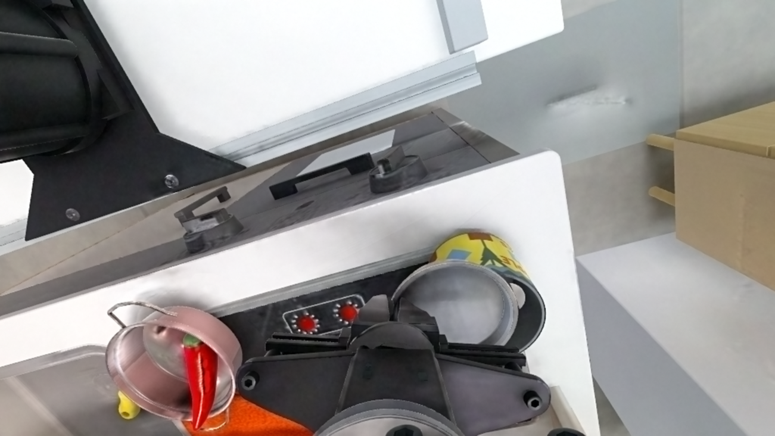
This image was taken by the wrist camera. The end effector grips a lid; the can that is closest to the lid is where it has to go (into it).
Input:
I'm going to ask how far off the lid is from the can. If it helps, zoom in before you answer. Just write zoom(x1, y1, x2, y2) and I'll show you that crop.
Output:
zoom(200, 76, 560, 436)
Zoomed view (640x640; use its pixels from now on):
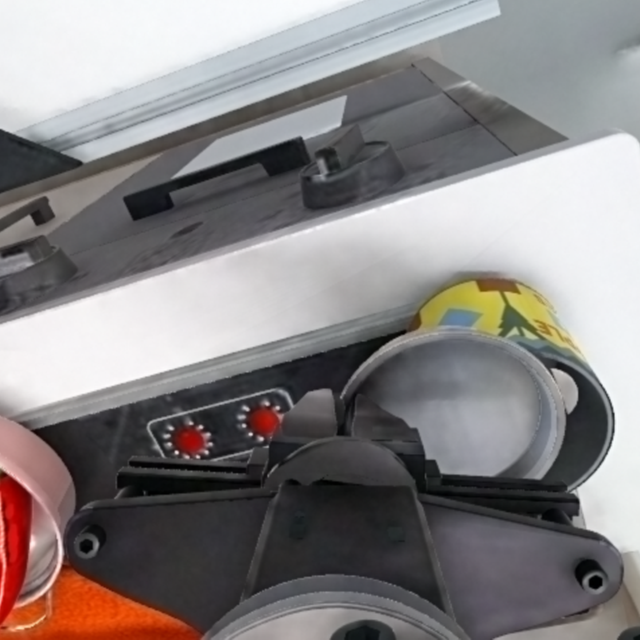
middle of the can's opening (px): (512, 434)
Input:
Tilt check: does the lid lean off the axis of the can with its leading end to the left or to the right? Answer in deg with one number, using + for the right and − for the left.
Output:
-1
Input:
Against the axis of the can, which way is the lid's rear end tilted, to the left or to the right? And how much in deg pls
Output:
1° right
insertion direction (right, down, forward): [0.05, -0.38, 0.92]
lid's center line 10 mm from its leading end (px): (449, 432)
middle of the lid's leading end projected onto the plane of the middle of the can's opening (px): (440, 393)
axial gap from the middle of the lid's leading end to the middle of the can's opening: 8.6 mm
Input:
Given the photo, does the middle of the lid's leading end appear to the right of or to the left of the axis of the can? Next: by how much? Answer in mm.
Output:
18.1 mm left
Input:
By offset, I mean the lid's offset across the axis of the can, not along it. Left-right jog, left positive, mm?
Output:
-18.1 mm
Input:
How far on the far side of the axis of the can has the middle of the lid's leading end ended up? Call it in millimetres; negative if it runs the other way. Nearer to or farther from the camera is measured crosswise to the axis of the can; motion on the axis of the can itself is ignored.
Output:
-21.5
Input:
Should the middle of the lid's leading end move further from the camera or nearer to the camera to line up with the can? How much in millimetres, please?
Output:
21.5 mm further
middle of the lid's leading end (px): (444, 410)
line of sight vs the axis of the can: 41°
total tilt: 1°
